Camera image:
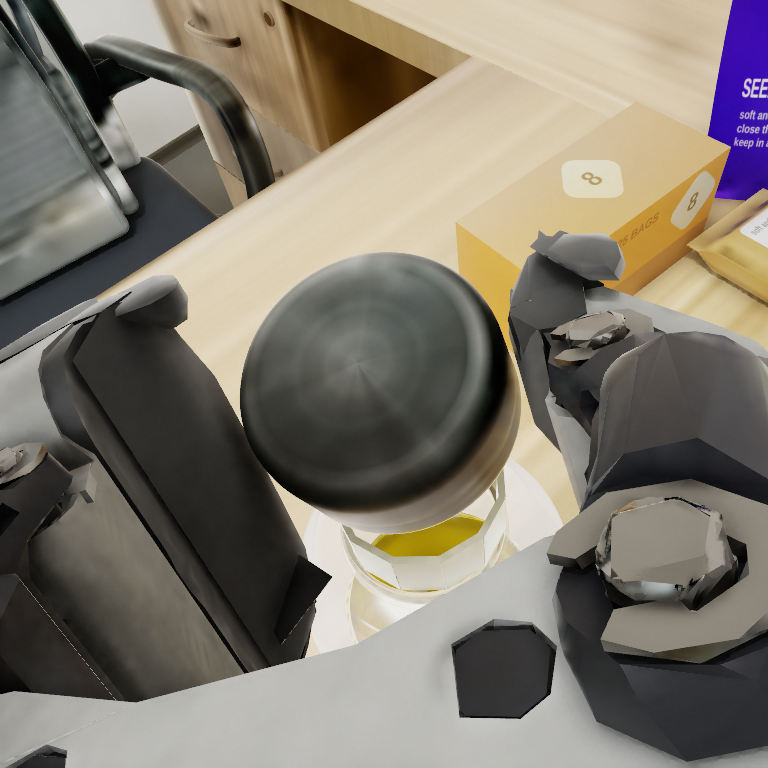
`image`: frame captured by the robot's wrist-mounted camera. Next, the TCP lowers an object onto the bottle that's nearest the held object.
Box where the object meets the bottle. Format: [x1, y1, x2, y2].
[160, 220, 620, 680]
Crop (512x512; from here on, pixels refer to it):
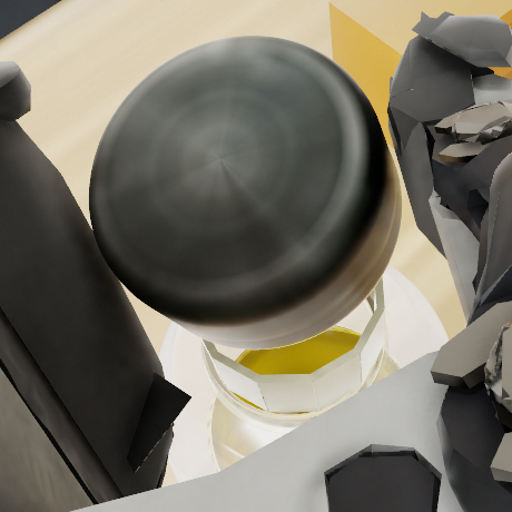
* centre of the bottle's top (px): (285, 288)
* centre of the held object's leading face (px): (264, 212)
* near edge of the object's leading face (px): (298, 344)
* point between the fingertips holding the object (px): (248, 154)
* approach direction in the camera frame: [0.14, 0.56, 0.82]
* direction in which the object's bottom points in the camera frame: [0.31, 0.39, 0.87]
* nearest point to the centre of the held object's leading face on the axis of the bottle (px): (267, 211)
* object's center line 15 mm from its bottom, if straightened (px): (250, 154)
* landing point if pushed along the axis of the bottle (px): (282, 289)
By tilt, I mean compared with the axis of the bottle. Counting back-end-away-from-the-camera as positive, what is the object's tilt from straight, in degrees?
-8 degrees
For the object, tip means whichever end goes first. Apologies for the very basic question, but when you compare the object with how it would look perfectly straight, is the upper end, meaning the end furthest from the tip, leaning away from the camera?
No
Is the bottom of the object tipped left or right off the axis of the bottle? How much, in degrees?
right, 11 deg
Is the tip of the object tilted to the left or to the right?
The tip is tilted to the right.
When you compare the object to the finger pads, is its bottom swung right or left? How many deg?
right, 1 deg
